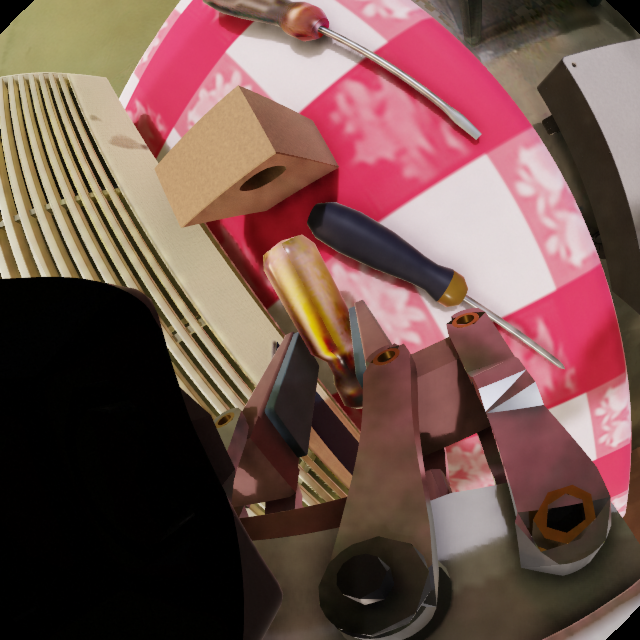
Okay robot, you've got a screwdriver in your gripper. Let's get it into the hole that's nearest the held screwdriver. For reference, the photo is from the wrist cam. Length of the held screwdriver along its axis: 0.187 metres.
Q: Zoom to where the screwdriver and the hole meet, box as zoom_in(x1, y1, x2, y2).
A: zoom_in(150, 80, 500, 430)
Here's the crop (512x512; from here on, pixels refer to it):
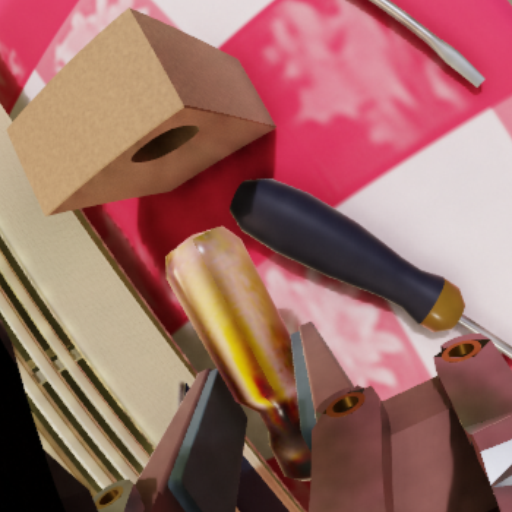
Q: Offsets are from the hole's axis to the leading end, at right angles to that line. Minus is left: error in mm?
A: -5.9 mm
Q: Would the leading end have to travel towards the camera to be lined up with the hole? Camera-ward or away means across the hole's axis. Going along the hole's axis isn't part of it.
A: no
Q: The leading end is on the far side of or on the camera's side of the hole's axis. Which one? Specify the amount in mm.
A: camera's side, 17.8 mm
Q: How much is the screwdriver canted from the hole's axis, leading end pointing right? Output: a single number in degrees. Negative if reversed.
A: -1
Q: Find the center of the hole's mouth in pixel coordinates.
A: (165, 144)
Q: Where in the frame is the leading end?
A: (191, 235)
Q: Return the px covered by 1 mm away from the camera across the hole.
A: 0.8
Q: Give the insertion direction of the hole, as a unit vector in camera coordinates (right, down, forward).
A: [-0.45, -0.87, -0.22]
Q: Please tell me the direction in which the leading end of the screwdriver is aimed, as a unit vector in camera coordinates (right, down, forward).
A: [-0.47, -0.86, -0.20]
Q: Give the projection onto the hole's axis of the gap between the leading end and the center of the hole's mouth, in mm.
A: 33.5 mm
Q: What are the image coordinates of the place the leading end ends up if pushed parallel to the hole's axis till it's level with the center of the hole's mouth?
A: (141, 138)
